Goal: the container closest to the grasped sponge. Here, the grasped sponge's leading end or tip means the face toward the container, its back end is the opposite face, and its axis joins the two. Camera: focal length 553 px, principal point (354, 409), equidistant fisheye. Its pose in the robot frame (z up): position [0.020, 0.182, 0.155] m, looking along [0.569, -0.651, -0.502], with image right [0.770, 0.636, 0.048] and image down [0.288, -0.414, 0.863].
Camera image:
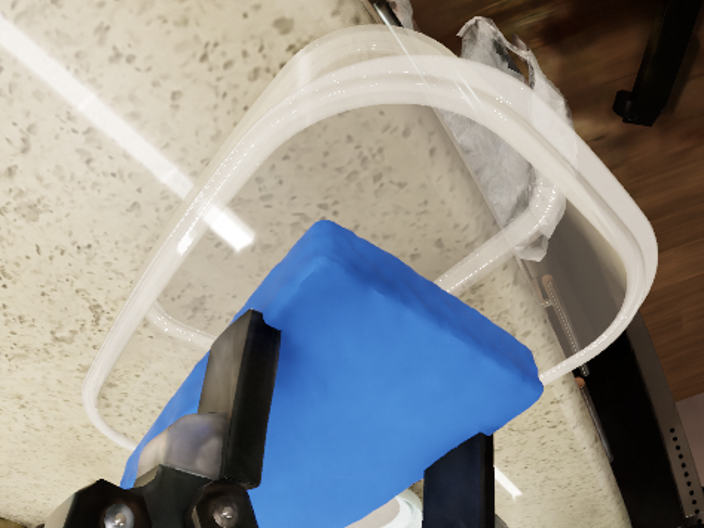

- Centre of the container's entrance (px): (333, 374)
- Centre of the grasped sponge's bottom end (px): (307, 410)
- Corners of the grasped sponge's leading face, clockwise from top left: (324, 205), (533, 349), (299, 518), (122, 460)
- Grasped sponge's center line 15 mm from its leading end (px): (308, 452)
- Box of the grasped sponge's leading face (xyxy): [122, 205, 533, 518]
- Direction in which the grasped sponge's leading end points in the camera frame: [-0.08, -0.77, 0.63]
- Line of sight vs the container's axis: 56°
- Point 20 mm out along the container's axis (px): (335, 431)
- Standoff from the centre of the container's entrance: 12.8 mm
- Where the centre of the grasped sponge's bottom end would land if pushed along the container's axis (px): (307, 374)
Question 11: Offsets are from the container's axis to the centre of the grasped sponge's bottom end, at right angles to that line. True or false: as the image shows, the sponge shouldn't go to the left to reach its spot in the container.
True
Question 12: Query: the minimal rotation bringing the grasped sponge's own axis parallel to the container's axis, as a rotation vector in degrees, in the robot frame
[8, 4, 0]
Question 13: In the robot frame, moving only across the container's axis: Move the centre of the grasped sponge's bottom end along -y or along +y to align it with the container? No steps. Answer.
+y
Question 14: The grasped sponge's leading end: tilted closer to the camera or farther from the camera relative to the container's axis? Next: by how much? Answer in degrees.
Farther, 9°
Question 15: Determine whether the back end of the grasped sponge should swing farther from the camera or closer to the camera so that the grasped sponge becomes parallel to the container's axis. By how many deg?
Farther, 9°
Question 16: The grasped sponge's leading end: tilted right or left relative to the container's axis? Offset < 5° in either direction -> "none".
none
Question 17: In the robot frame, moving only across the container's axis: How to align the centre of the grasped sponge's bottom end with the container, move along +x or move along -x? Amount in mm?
+x, 6.6 mm
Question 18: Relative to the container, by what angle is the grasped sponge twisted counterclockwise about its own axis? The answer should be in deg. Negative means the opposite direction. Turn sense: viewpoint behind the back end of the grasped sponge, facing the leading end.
0
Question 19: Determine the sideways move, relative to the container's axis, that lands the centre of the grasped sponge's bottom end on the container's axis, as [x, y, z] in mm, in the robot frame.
[6.6, 4.7, 0.0]
